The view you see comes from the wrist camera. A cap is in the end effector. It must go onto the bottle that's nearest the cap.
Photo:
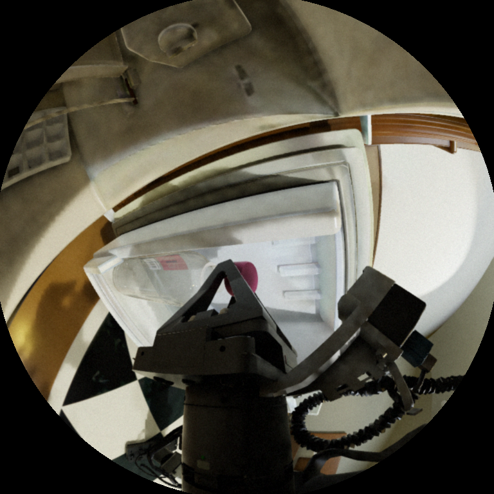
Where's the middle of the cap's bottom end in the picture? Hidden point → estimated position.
(234, 279)
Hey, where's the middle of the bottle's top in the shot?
(219, 278)
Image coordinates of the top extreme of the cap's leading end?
(234, 261)
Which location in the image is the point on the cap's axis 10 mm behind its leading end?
(244, 279)
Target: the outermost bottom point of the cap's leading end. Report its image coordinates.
(234, 296)
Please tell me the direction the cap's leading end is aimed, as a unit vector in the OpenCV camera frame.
[-0.85, 0.11, 0.51]
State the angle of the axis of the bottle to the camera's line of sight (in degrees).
55.7
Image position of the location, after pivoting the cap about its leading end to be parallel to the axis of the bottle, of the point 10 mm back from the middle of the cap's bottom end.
(244, 279)
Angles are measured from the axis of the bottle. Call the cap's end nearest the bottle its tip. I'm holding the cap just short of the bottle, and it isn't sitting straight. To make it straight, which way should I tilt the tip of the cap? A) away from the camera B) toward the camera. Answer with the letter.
B
